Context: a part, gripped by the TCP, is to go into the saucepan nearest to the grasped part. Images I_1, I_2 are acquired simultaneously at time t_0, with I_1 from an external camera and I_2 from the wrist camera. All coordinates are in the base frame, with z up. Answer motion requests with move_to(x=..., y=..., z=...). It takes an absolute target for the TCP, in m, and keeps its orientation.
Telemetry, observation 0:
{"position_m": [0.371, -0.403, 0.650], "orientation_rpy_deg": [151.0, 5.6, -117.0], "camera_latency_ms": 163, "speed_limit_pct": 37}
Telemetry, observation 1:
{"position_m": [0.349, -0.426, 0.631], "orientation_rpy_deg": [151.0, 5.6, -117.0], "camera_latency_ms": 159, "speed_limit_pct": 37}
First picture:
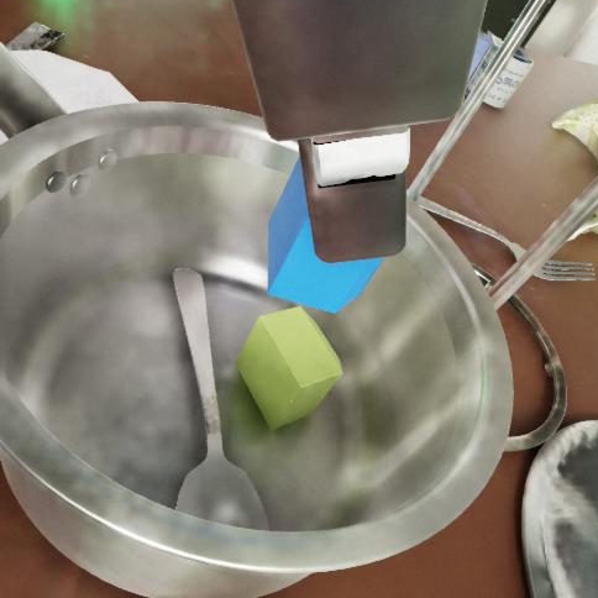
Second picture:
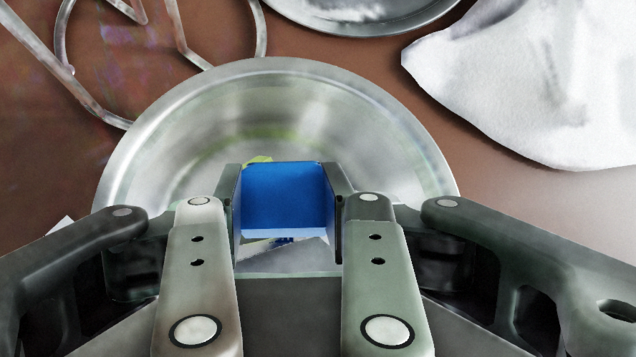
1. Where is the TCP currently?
[0.349, -0.426, 0.631]
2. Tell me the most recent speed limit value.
37%
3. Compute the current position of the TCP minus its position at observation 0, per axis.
[-0.022, -0.023, -0.019]
